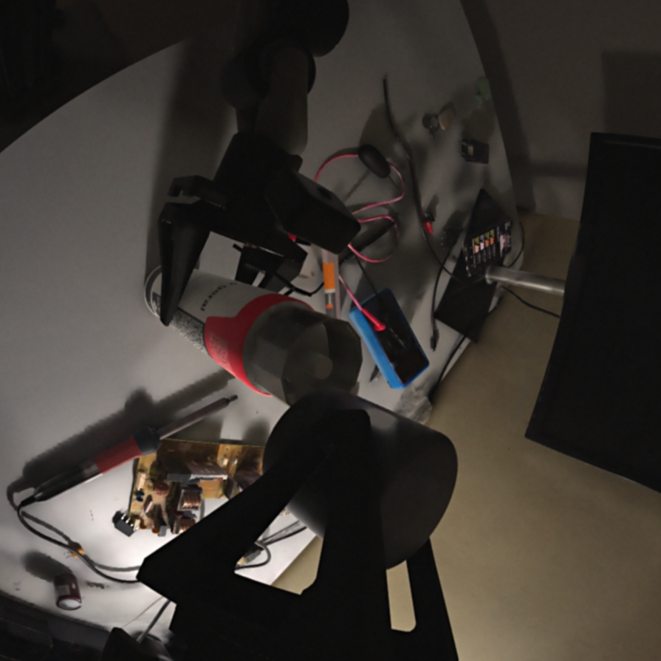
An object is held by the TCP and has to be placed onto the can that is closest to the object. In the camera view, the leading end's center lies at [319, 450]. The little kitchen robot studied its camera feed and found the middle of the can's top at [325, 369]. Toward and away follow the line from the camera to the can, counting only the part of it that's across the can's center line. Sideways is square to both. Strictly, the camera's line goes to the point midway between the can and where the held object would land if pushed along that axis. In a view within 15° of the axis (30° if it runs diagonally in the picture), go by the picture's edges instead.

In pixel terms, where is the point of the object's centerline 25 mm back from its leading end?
[362, 477]
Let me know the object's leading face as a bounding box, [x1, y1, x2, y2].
[262, 387, 366, 507]
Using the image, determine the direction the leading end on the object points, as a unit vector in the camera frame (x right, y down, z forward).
[-0.67, -0.21, 0.72]
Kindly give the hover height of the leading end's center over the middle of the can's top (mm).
22.2 mm
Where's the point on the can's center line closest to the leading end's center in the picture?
[359, 385]
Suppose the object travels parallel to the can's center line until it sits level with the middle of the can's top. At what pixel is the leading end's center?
[288, 428]
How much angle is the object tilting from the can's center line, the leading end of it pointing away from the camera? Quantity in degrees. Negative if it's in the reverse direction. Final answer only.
3
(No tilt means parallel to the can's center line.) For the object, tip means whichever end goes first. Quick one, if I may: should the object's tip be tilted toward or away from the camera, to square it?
Toward
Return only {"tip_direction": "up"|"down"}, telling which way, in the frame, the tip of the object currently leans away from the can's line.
{"tip_direction": "down"}
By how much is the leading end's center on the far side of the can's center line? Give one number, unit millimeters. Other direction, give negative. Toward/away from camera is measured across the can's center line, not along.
-0.7
